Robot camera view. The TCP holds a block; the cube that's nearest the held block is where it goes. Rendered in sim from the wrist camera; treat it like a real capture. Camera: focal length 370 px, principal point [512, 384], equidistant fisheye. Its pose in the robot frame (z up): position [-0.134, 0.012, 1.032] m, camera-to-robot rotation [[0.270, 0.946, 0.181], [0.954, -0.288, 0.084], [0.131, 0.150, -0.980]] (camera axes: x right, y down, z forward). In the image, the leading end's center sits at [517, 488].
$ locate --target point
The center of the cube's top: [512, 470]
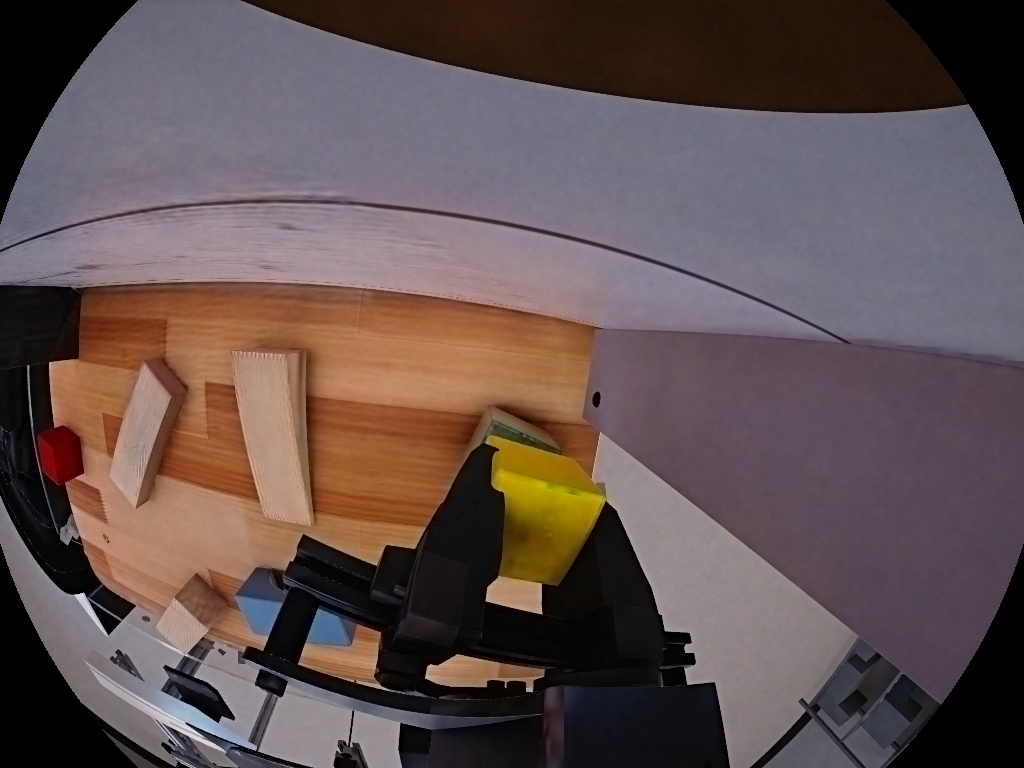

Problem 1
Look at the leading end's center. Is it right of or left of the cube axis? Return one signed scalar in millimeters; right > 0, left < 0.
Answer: -0.3

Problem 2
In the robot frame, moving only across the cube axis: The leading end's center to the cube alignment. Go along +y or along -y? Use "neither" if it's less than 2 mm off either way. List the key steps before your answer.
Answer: Move right ≈ 0.3 mm, along [-0.04, 1.00, 0.00]
Move farther from the camera ≈ 3.9 mm, along [1.00, 0.04, 0.00]
y: 0.3 × 1.0 + 3.9 × 0.04 = 0.5 mm
Answer: neither

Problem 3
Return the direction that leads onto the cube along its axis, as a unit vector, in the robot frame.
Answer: [0.00, 0.00, -1.00]

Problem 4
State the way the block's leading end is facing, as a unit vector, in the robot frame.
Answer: [0.00, 0.00, -1.00]

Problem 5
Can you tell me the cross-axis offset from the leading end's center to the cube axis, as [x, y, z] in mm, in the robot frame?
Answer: [3.9, 0.4, 0.0]

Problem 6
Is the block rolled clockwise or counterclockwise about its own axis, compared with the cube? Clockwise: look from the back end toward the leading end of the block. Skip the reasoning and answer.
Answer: counterclockwise

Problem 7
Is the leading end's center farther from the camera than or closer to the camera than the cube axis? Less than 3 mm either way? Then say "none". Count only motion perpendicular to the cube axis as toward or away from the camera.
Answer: closer

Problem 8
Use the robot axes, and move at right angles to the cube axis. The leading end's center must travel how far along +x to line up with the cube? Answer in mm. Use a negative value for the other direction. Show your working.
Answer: Move right ≈ 0.3 mm, along [-0.04, 1.00, 0.00]
Move farther from the camera ≈ 3.9 mm, along [1.00, 0.04, 0.00]
x: 0.3 × -0.04 + 3.9 × 1.0 = 3.9 mm
Answer: 3.9

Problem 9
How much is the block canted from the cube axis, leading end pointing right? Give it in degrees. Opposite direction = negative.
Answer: 0

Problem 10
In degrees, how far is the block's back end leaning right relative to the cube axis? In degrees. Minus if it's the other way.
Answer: 0

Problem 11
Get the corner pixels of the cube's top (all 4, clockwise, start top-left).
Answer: [493, 419], [564, 451], [529, 515], [459, 487]

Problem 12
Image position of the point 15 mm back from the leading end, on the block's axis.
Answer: [525, 510]

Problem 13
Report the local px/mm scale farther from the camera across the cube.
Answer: 2.4

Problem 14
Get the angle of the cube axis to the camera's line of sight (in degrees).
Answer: 23

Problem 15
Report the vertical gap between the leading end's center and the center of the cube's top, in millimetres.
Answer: 24.1

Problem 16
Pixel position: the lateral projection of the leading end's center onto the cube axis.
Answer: [522, 498]

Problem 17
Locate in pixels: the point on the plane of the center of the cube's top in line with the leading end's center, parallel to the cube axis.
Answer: [508, 461]
